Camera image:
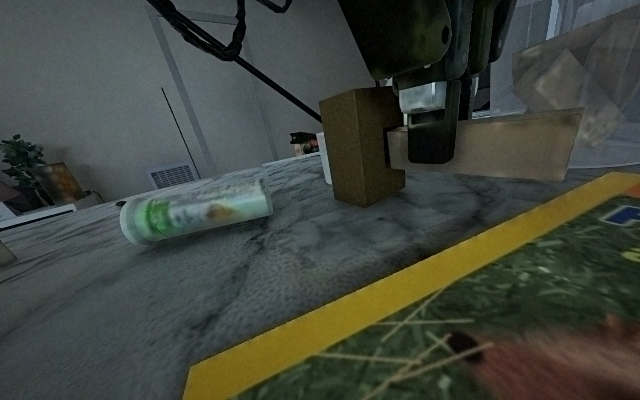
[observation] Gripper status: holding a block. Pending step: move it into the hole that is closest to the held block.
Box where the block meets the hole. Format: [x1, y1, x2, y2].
[360, 10, 620, 270]
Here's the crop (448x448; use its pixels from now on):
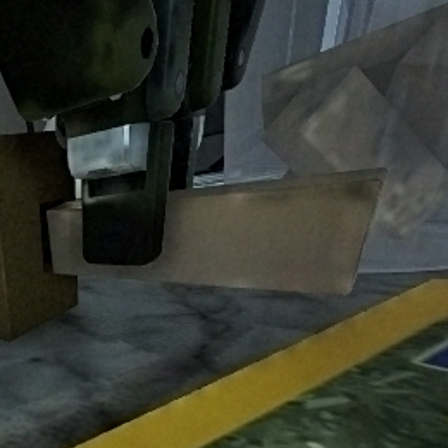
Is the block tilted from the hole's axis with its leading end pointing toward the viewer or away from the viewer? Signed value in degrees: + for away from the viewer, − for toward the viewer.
-1
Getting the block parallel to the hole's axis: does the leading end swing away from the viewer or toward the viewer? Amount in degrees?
1° away
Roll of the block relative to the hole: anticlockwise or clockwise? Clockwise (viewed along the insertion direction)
Anticlockwise
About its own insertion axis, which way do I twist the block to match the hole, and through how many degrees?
Clockwise, through 7 degrees.
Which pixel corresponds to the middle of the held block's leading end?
[59, 238]
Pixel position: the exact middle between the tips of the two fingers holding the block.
[134, 254]
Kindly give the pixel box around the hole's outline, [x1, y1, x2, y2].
[39, 197, 66, 274]
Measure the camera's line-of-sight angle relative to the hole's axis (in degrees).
55
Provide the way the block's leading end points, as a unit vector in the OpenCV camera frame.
[-0.60, -0.19, 0.77]
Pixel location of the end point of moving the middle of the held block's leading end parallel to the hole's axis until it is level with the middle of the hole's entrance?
[56, 238]
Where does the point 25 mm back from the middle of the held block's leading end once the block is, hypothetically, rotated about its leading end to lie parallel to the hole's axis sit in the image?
[125, 236]
